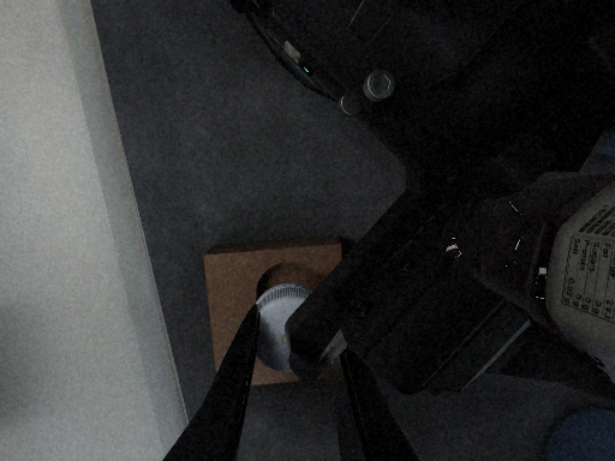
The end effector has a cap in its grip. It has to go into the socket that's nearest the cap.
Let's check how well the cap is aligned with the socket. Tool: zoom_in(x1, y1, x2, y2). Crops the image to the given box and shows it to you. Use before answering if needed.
zoom_in(190, 260, 340, 410)
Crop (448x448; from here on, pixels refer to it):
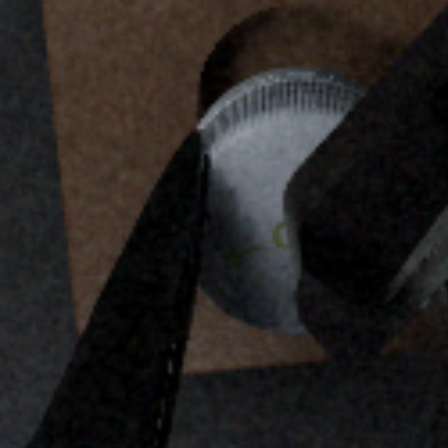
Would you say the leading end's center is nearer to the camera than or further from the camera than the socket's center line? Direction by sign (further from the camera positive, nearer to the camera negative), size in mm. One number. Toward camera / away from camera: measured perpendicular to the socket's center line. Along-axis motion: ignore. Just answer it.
0
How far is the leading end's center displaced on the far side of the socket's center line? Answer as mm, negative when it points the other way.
0
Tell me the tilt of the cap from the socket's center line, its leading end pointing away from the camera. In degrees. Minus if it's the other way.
-3.6
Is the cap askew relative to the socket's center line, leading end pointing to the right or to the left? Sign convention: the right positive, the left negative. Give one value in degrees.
-0.6
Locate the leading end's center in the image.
[298, 172]
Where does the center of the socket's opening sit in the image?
[297, 102]
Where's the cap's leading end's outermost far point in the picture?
[303, 276]
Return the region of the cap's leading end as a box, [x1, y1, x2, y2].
[186, 66, 409, 275]
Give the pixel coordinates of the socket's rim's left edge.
[196, 108]
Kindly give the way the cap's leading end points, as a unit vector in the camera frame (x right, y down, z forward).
[-0.08, -0.18, 0.98]
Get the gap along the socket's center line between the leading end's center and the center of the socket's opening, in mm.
31
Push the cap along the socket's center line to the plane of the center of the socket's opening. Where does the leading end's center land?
[295, 103]
